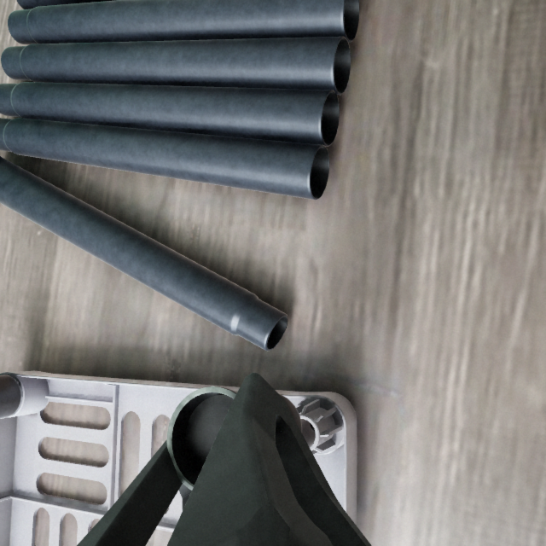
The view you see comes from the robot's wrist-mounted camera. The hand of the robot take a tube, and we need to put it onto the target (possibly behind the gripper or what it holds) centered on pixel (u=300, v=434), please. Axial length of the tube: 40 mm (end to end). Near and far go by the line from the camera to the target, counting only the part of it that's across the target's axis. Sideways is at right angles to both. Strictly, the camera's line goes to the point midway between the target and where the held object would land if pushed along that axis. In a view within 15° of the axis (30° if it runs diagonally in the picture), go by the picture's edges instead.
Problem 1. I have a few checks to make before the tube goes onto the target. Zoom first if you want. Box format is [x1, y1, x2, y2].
[180, 330, 360, 510]
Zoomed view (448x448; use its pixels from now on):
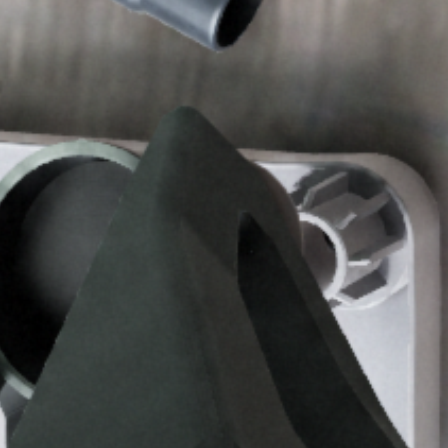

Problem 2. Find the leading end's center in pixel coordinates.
(226, 241)

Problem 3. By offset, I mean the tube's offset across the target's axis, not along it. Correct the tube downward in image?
Yes

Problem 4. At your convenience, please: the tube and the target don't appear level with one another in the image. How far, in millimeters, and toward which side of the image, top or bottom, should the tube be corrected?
Toward the bottom, 6.8 mm

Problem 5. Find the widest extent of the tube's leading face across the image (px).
178 px

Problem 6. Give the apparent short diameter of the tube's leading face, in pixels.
157 px

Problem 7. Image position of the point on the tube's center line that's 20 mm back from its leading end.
(161, 256)

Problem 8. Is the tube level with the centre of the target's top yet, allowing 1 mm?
no

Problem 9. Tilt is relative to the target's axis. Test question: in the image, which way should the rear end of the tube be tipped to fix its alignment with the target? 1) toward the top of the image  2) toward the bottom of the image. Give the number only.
2

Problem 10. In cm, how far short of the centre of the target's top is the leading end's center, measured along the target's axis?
2.95 cm

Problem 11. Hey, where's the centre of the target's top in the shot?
(300, 258)

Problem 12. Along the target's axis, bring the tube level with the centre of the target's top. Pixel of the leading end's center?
(300, 206)

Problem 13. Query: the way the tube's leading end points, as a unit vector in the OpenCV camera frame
[0.38, 0.18, 0.91]

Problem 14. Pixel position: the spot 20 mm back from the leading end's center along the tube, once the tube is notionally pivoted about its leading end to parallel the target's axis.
(161, 272)

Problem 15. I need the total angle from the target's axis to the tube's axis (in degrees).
5°
